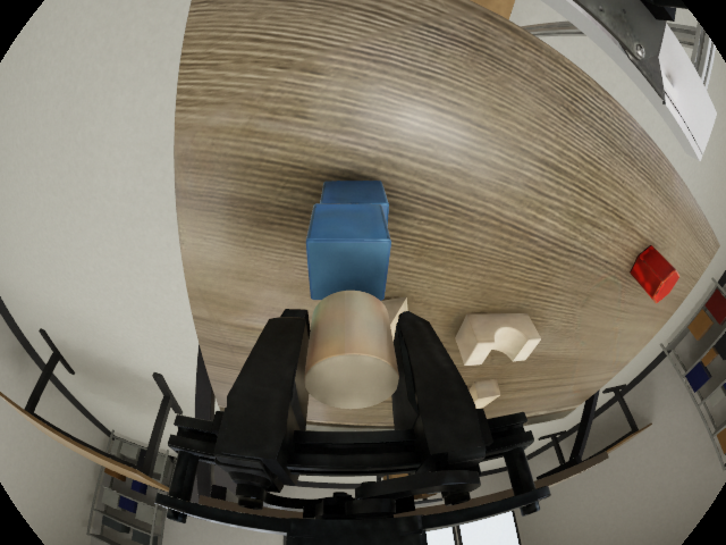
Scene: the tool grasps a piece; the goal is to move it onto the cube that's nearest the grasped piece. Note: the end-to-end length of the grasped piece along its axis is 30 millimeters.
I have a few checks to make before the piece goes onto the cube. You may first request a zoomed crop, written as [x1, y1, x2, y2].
[250, 180, 520, 450]
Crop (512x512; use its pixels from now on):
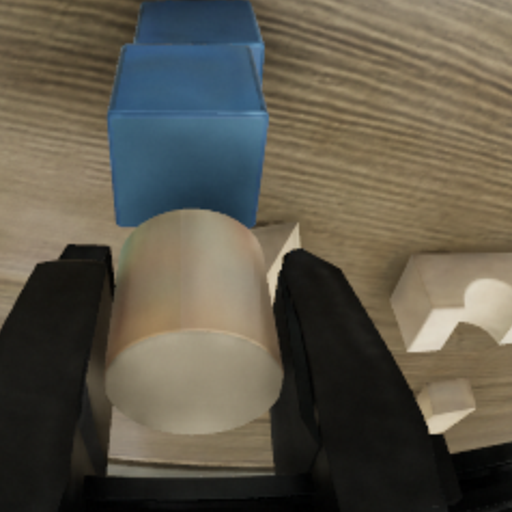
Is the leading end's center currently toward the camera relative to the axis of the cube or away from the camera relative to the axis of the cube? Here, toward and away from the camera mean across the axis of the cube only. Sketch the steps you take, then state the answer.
Leading end at (191, 266), cube at (186, 176)
Gap along the axis ≈ 9.0 mm
Pushed straight on, it lands at (190, 234)
Its miss has a component of 58.1 px away from the camera
Scale that way ≈ 3.74 px/mm
Offset = 58.1 / 3.74 = 15.5 mm
Final answer: Away
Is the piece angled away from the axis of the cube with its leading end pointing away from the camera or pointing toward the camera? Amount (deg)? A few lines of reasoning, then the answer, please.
If it were straight, the piece would be seen about 48° from end-on
It's seen about 42° from end-on
Its tail end leans 48 - 42 = 6° toward the camera, so its leading end points away from the camera
Final answer: 6 degrees away
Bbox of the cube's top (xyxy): [105, 111, 271, 230]
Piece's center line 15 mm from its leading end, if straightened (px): (193, 328)
